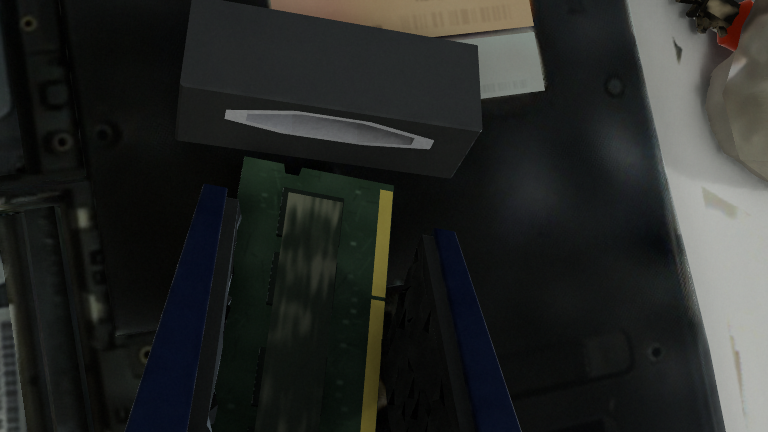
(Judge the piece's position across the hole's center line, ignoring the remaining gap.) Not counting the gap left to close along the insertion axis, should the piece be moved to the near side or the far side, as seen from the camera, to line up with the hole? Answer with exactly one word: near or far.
near

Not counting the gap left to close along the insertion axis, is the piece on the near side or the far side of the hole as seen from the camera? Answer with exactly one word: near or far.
far

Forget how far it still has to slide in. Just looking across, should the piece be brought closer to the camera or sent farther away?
closer

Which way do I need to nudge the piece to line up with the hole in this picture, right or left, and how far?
Right, 2 mm

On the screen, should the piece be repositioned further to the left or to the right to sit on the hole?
It should be repositioned further to the right.

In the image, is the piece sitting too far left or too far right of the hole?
Left

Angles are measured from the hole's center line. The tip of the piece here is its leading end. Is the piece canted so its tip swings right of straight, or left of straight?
Right
